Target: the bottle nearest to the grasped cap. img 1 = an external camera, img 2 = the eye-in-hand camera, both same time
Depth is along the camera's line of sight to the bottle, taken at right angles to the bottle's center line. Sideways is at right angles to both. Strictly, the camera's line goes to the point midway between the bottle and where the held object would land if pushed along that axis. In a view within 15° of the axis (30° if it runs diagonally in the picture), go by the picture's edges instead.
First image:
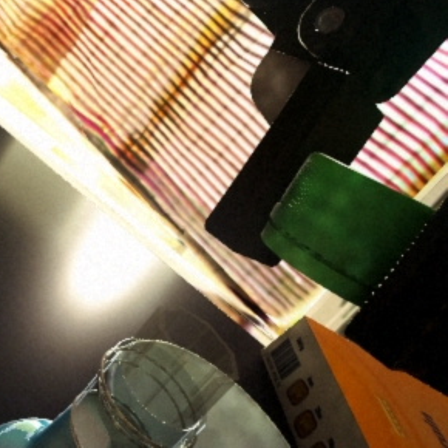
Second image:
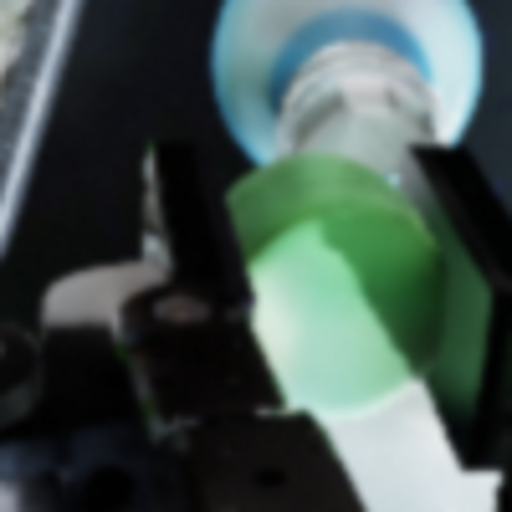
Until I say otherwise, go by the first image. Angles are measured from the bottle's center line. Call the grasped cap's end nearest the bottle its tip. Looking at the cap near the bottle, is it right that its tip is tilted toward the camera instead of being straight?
Yes

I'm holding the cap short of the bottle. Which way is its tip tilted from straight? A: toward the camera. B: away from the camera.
A

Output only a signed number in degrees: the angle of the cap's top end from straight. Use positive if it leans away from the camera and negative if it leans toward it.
3.9

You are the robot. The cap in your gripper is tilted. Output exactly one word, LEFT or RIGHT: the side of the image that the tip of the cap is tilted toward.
RIGHT

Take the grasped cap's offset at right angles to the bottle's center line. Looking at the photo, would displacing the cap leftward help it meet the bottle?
Yes

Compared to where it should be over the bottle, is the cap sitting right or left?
right

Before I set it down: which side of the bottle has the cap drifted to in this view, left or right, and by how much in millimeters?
Right, 8.2 millimeters

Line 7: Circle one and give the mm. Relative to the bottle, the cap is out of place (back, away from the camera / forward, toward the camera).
Forward, toward the camera, 2.3 mm

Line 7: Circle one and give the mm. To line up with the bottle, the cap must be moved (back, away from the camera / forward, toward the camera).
Back, away from the camera, 2.3 mm

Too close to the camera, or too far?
Too close.
